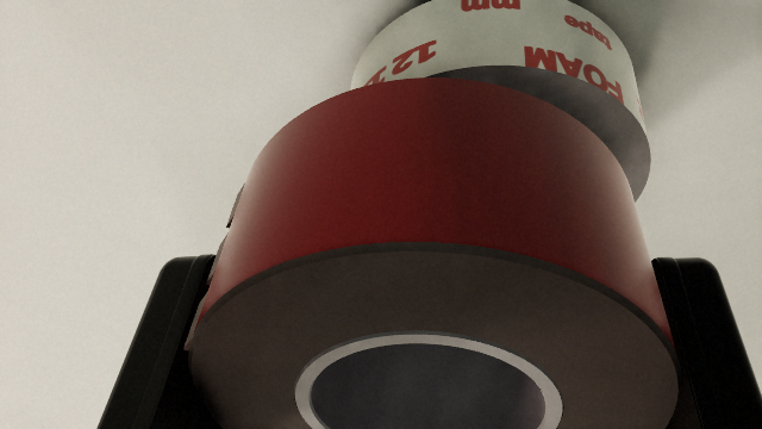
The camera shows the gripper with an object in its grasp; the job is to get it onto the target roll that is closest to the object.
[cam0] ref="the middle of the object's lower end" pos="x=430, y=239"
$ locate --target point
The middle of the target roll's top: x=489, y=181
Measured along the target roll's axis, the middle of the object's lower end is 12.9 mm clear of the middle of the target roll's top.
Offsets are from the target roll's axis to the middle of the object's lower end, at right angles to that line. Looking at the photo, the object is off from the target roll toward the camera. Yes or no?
Yes
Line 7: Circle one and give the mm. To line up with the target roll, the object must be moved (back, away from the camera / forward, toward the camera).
Back, away from the camera, 3.2 mm
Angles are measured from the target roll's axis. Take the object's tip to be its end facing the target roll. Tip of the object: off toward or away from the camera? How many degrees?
Away, 9°
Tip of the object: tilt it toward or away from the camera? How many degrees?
Toward, 9°
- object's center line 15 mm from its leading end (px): x=426, y=330
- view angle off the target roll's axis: 51°
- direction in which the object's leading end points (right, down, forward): [0.08, -0.70, 0.70]
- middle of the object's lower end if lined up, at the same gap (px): x=490, y=253
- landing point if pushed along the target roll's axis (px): x=433, y=167
